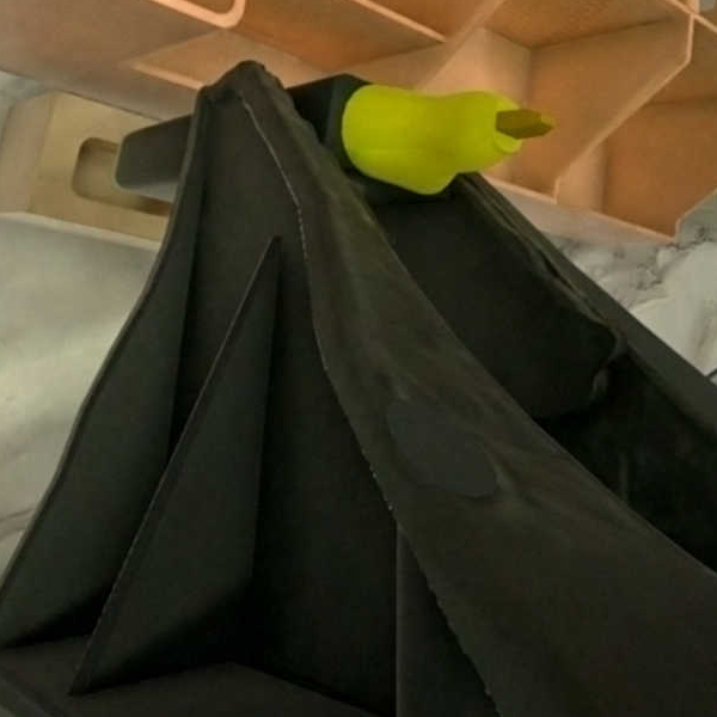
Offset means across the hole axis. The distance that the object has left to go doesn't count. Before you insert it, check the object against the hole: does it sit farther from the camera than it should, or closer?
Closer
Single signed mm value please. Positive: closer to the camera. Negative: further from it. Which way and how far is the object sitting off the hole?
3
